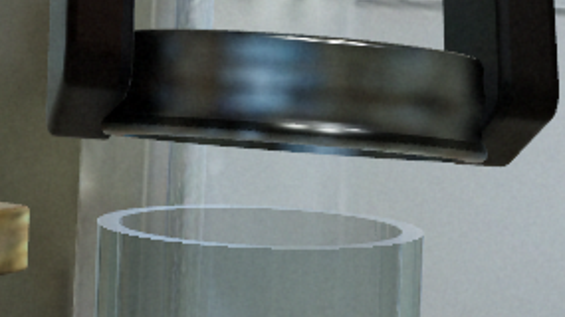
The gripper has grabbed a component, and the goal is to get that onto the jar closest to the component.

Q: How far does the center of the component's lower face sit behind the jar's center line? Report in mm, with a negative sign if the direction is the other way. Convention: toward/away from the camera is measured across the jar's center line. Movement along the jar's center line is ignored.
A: -2
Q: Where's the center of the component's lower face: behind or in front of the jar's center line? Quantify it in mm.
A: in front, 2 mm
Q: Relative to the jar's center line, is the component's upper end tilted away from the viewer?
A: yes
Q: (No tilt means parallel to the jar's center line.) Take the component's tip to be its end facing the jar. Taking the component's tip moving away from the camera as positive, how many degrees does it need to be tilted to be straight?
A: 7°
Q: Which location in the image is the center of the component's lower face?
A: (292, 148)
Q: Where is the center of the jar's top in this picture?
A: (260, 224)
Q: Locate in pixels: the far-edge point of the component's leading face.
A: (290, 152)
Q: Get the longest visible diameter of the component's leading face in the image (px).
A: 389 px
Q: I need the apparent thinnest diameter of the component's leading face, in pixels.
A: 10 px
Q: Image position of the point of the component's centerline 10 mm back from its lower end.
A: (299, 60)
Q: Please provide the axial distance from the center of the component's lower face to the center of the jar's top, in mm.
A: 9 mm
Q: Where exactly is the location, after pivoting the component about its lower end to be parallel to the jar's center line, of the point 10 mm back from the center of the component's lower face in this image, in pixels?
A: (295, 60)
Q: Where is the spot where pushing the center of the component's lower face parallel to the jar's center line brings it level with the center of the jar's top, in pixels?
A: (290, 228)
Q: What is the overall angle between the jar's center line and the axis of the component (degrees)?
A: 7°
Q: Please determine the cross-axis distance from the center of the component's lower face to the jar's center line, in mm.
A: 4 mm
